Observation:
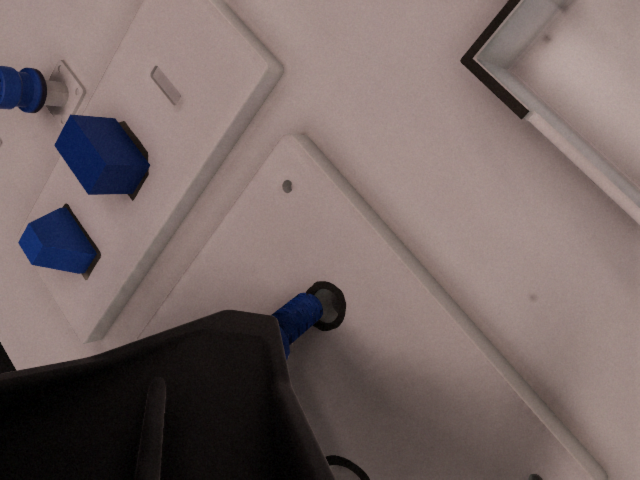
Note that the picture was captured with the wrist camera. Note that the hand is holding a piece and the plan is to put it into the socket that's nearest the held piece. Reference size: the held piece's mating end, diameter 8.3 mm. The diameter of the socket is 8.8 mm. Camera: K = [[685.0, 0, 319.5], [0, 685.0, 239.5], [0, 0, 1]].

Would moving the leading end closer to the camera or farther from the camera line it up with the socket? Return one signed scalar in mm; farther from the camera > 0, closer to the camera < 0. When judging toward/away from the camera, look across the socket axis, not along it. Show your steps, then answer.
Leading end at [308, 307], socket at [324, 306]
Gap along the axis ≈ 2.3 mm
Pushed straight in, it lands at [313, 305]
Its miss has a component of 10.2 px farther from the camera
Scale that way ≈ 3.21 px/mm
Offset = 10.2 / 3.21 = 3.2 mm
=> -3.2
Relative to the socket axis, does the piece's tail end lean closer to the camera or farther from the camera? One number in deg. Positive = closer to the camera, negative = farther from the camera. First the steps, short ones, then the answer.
Leading end at [308, 307]
10 mm back along its center line: [288, 323]
If it were straight, that would be at [284, 313]
The difference has a component of 0.4 px closer to the camera
At about 3.27 px/mm, that's 0.4 / 3.27 = 0.1 mm
Its tail end leans asin(0.1 / 10) = 1° that way, so its leading end points farther from the camera
=> 1
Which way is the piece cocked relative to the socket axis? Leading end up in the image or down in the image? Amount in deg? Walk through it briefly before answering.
Leading end at [308, 307]
10 mm back along its center line: [288, 323]
If it were straight, that would be at [284, 313]
The difference has a component of 10.5 px down in the image
At about 4.19 px/mm, that's 10.5 / 4.19 = 2.5 mm
Its tail end leans asin(2.5 / 10) = 14° that way, so its leading end points up in the image
=> Up, 14 degrees
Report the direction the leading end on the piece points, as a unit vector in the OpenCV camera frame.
[0.47, -0.31, 0.83]
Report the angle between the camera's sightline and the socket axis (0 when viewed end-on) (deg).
35 degrees
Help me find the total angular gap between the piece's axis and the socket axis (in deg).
15 degrees
